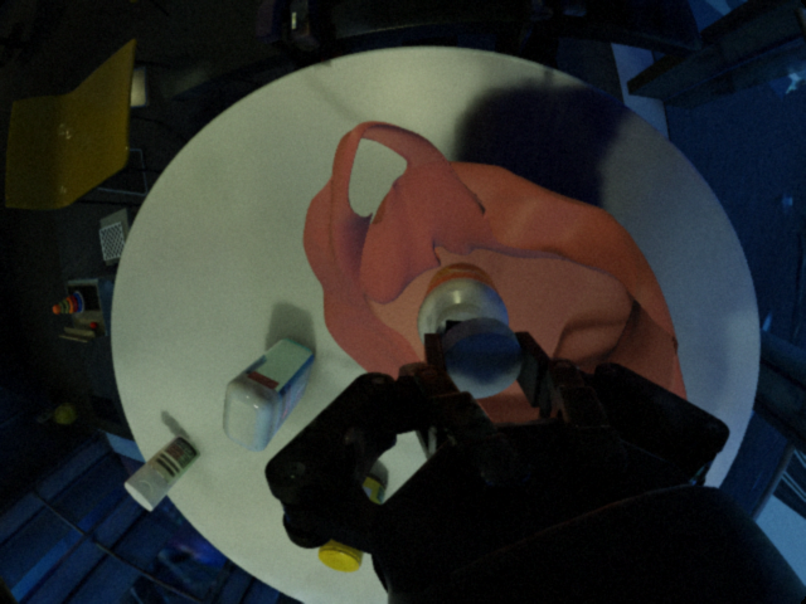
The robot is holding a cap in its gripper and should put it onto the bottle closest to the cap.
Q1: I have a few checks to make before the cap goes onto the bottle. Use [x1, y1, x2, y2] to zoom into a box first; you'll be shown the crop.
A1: [420, 280, 560, 420]
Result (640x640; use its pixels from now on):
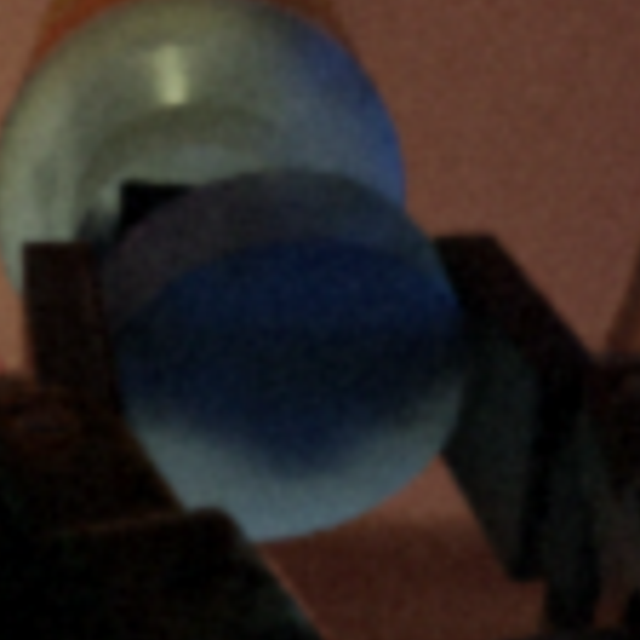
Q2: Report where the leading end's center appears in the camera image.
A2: (264, 328)
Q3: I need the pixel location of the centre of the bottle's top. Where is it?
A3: (201, 271)
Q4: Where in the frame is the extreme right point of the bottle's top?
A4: (331, 256)
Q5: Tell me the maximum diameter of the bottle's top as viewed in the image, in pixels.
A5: 260
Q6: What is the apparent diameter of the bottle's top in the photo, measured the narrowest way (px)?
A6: 242
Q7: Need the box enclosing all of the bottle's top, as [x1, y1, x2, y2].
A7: [71, 145, 331, 389]
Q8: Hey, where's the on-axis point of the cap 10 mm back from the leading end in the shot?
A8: (280, 388)
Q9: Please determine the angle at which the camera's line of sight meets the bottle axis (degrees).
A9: 22
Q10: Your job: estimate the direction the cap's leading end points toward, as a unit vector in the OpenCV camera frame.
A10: [0.01, -0.48, 0.88]
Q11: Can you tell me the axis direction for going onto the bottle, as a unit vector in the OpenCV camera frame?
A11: [0.14, -0.27, 0.95]
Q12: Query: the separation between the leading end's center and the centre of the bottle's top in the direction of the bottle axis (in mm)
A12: 20.7
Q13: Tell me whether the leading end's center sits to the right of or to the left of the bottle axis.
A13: right
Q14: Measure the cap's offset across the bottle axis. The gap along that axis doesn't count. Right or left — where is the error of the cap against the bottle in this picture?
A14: Right
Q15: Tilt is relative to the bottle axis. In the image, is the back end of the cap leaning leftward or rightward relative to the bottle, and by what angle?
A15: Rightward, 5°
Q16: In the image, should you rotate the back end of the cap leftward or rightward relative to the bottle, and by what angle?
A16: Leftward, 5°
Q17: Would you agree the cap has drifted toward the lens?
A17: Yes
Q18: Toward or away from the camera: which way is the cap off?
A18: Toward the camera
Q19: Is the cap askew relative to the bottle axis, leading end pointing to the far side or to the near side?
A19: near side
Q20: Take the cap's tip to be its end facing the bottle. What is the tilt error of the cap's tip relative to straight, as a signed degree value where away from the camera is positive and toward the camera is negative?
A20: -14°
